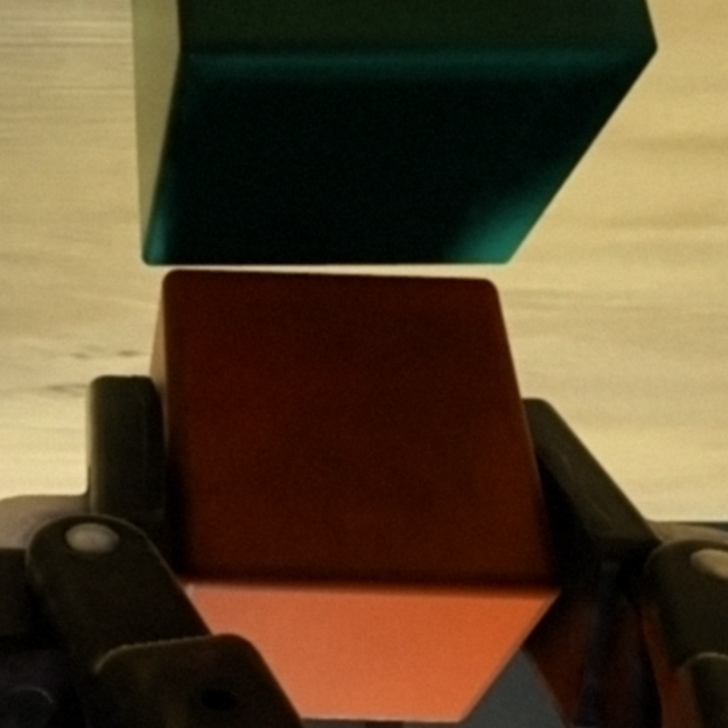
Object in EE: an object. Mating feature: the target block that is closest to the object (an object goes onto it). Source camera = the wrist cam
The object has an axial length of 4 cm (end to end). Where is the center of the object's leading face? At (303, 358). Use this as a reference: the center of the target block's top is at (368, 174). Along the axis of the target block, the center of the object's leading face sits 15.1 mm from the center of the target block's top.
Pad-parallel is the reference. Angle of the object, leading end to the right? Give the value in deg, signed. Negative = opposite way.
-1

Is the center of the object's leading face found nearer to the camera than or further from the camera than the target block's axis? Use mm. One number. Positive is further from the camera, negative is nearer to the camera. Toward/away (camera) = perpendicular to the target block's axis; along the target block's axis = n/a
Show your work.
Leading end at (303, 358), target block at (368, 174)
Gap along the axis ≈ 15.1 mm
Pushed straight on, it lands at (292, 253)
Its miss has a component of 68.3 px further from the camera
Scale that way ≈ 3.73 px/mm
Offset = 68.3 / 3.73 = 18.3 mm
Answer: 18.3

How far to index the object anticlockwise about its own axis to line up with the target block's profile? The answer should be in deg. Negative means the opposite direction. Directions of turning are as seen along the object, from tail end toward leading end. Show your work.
Across its leading end, its midline runs from (149, 353) to (456, 363)
Matched to the target block, that would run from (149, 353) to (456, 363)
So it's rolled about 0°
Answer: 0

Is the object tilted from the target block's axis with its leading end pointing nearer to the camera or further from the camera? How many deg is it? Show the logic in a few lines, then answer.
If it were straight, the object would be seen about 68° from end-on
It's seen about 57° from end-on
Its tail end leans 68 - 57 = 11° nearer to the camera, so its leading end points further from the camera
Answer: 11° further

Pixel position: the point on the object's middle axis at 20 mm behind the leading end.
(318, 499)

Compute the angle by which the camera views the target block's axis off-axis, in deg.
61

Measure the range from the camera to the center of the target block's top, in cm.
17.1 cm

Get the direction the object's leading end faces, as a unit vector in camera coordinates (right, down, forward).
[0.02, -0.80, 0.60]

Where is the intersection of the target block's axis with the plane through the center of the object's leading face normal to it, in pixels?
(383, 288)

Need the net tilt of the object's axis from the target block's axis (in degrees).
11
